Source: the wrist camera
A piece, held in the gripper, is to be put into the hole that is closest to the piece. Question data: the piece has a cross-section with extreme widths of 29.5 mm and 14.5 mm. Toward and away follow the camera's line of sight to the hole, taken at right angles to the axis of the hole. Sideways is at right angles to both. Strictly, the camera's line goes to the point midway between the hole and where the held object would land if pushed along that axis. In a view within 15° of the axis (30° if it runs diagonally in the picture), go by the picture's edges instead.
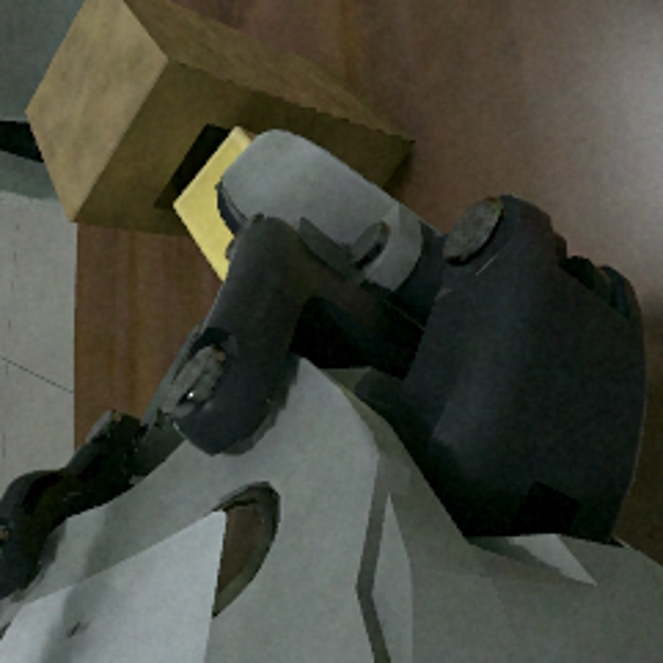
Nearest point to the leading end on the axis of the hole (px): (203, 177)
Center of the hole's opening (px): (198, 171)
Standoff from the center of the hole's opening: 3.0 mm
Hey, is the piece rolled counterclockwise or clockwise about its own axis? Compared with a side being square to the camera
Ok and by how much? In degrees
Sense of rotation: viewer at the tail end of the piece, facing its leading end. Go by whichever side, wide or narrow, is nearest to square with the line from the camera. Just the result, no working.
21° counterclockwise
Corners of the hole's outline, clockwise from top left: (206, 123), (246, 133), (192, 213), (151, 207)
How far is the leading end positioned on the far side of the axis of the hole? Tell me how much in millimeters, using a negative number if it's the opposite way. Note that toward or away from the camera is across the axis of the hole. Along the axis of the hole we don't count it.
+2.3
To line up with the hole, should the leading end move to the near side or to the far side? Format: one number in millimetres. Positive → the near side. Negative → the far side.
+2.3
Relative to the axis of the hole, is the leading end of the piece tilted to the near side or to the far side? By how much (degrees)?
2° to the far side
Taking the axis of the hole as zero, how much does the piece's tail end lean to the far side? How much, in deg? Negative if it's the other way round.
-2
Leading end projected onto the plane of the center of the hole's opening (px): (215, 165)
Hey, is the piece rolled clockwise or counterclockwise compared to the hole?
Clockwise
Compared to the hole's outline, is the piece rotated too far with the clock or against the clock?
with
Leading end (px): (220, 172)
